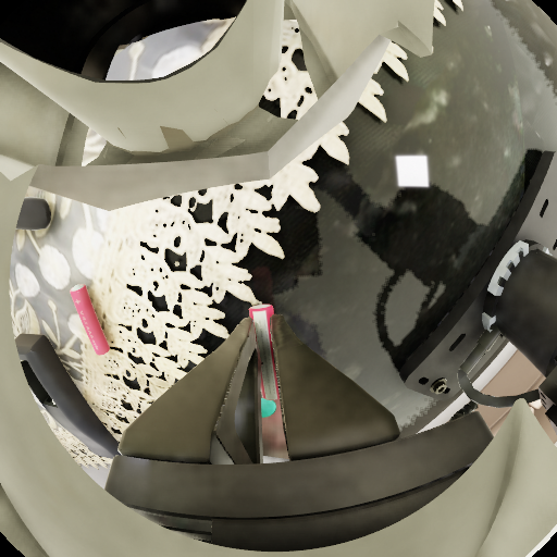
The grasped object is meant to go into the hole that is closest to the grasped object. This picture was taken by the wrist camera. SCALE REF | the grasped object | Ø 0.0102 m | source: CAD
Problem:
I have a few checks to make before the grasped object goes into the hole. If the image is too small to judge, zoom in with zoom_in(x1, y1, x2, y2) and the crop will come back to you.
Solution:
zoom_in(190, 300, 330, 440)
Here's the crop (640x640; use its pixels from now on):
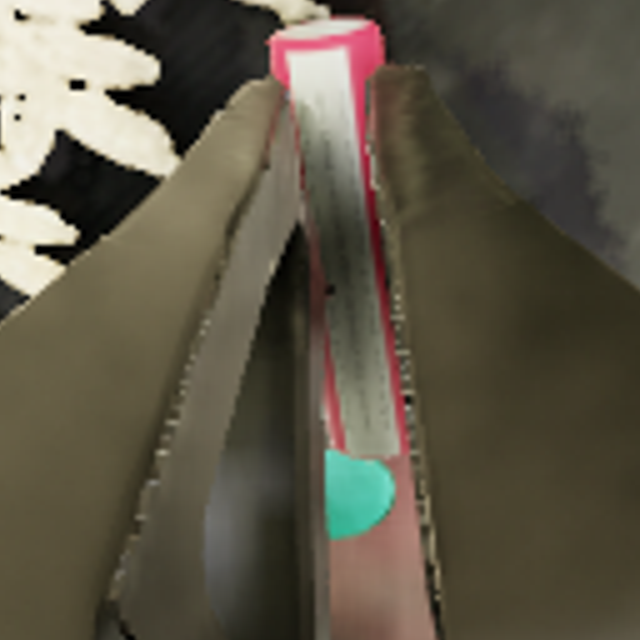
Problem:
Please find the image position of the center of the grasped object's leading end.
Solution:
[382, 446]
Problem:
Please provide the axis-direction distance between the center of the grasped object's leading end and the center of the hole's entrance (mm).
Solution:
1.8 mm
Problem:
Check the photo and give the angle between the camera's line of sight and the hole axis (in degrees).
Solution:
38°
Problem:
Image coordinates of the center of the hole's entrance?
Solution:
[337, 493]
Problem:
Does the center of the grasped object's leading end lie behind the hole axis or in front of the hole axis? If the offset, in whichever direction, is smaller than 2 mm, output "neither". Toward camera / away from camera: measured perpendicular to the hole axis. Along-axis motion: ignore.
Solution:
behind
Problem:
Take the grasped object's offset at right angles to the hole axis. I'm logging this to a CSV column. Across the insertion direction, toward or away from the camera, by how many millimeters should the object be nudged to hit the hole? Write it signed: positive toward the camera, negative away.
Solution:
3.8
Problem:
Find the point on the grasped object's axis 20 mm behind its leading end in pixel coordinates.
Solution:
[356, 271]
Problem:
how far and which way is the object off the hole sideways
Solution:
5.2 mm right
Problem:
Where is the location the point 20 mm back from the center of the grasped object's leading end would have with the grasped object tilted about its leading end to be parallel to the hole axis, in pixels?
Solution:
[362, 310]
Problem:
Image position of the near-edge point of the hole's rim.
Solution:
[344, 535]
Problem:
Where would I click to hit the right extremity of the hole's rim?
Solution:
[391, 484]
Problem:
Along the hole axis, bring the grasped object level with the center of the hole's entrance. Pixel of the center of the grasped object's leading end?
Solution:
[383, 457]
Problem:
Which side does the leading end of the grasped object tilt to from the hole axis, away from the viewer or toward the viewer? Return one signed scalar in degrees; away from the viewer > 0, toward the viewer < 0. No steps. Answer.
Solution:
-20
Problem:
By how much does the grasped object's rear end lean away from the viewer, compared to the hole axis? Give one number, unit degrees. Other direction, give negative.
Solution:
20
